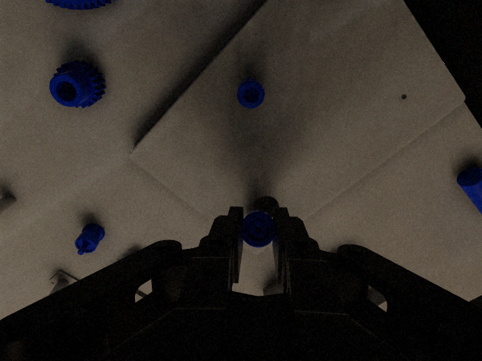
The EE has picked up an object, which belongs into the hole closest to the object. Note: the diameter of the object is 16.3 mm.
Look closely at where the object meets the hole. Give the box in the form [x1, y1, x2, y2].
[160, 160, 350, 350]
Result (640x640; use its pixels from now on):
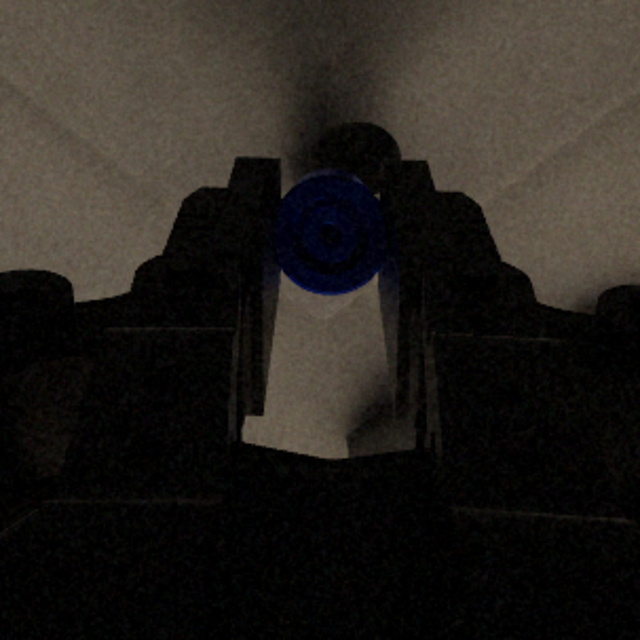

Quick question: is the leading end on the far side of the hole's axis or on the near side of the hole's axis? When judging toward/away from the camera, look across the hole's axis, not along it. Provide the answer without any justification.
far side

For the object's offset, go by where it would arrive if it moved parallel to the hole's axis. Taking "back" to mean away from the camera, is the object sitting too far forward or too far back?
too far back

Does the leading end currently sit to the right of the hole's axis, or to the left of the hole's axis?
left

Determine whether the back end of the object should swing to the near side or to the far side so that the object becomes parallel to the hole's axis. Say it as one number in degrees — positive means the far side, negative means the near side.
33

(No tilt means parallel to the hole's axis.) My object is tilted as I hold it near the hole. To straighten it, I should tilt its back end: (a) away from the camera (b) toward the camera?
a

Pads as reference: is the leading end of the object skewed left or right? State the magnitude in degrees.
0 degrees

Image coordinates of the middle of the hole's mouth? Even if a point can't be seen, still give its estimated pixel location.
[354, 161]

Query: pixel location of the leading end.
[329, 212]

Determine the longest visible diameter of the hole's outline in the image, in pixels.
92

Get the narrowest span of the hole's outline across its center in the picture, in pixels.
76

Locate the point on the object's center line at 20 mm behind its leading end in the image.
[329, 220]

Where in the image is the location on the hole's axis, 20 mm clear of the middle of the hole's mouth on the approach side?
[362, 228]

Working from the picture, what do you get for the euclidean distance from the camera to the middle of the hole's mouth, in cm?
19.3 cm

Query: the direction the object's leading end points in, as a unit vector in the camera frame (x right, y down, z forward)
[0.05, 0.07, 1.00]

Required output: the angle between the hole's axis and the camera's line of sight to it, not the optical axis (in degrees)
34

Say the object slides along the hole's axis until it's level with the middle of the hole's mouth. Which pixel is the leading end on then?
[328, 196]

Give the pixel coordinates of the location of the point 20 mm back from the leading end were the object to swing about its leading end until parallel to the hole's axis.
[335, 285]
